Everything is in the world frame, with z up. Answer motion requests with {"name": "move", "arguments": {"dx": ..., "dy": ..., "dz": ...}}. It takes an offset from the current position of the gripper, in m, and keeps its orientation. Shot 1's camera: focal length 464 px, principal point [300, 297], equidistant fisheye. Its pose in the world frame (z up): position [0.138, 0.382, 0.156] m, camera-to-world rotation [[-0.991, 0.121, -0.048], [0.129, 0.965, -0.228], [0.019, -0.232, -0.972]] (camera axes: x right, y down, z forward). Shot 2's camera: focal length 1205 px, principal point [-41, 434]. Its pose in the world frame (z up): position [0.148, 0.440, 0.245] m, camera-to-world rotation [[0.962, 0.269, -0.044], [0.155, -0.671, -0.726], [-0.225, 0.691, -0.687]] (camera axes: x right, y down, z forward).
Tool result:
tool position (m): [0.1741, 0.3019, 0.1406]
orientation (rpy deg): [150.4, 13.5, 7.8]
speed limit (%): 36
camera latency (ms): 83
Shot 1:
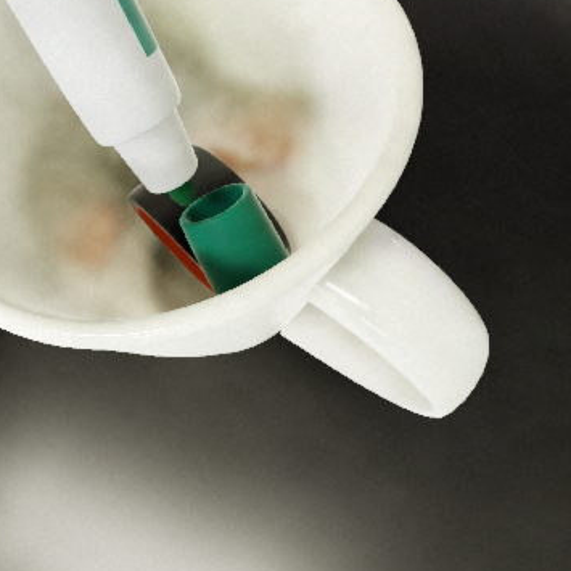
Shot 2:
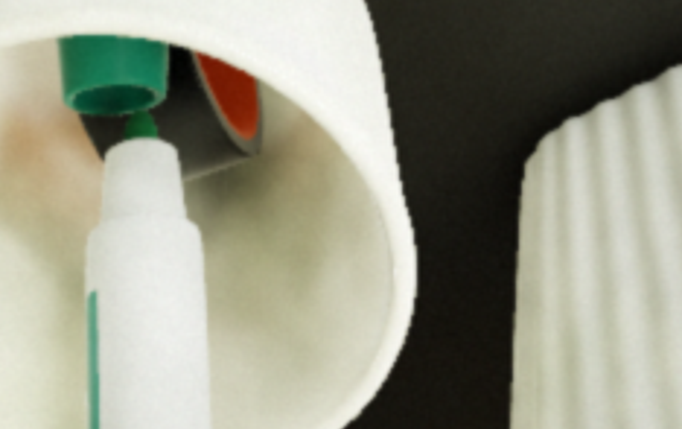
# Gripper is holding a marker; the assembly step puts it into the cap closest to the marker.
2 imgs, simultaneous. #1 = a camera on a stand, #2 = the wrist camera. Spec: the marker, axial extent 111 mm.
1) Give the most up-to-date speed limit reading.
36%

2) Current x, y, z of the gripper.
[0.1741, 0.3019, 0.1406]

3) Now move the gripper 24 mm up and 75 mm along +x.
{"name": "move", "arguments": {"dx": 0.0750, "dy": 0.0000, "dz": 0.0240}}
